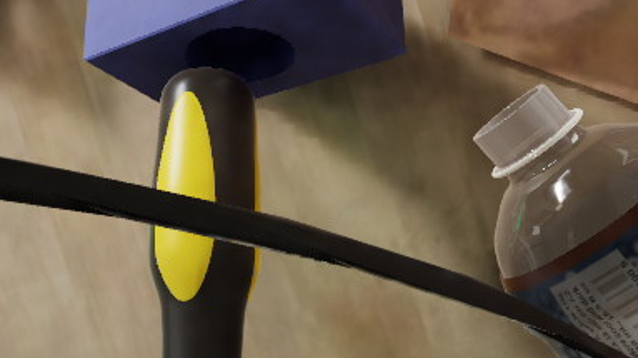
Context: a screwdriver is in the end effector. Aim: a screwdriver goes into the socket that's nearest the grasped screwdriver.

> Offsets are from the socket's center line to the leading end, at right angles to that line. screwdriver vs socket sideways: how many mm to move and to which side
8 mm, right
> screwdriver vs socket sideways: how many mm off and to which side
8 mm, left
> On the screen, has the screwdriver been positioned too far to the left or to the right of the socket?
It has been positioned too far to the left.
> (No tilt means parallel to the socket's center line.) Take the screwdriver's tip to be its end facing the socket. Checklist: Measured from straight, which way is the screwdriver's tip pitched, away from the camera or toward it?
The tip is pitched 5° toward the camera.
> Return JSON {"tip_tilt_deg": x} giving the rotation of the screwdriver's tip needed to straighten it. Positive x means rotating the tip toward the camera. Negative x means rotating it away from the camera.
{"tip_tilt_deg": -5}
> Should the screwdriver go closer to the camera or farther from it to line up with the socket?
Closer
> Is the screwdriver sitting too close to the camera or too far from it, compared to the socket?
Too far
